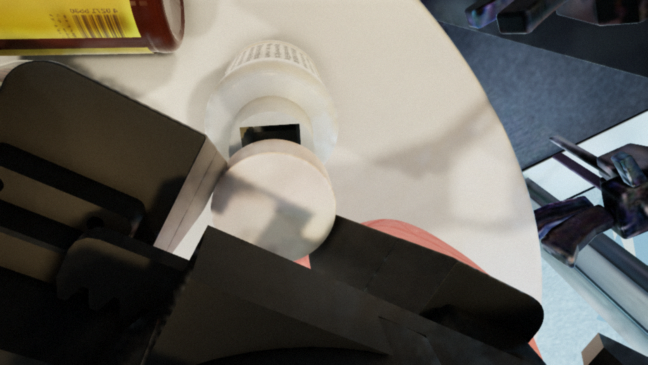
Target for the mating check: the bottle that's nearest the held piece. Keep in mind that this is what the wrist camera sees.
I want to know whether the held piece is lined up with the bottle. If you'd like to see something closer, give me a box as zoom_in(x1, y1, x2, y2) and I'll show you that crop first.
zoom_in(210, 100, 400, 290)
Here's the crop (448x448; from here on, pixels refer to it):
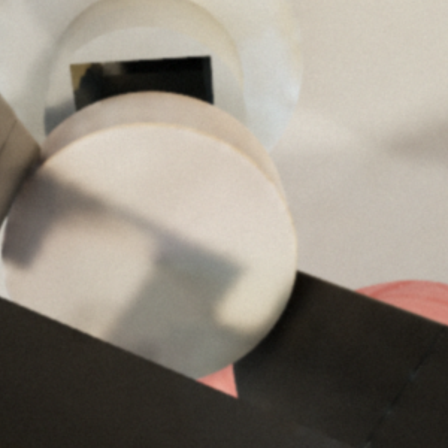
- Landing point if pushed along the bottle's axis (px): (153, 185)

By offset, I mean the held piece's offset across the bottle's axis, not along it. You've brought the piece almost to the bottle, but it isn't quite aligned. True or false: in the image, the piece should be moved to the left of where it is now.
True

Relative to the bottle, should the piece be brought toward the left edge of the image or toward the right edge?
It should be brought toward the left edge.
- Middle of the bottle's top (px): (146, 124)

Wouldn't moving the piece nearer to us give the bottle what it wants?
Yes

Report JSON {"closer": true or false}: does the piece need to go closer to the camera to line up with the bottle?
{"closer": true}

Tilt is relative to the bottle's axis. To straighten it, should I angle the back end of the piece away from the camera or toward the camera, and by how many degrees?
Away from the camera, 4 degrees

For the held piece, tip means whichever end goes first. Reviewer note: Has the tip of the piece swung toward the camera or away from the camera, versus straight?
The tip has swung 4° away from the camera.
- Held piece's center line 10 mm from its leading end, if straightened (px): (153, 254)

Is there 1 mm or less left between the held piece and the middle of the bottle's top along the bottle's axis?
No
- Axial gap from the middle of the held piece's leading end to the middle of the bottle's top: 11.6 mm
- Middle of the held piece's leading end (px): (153, 220)
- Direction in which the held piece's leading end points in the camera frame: [-0.10, -0.38, 0.92]
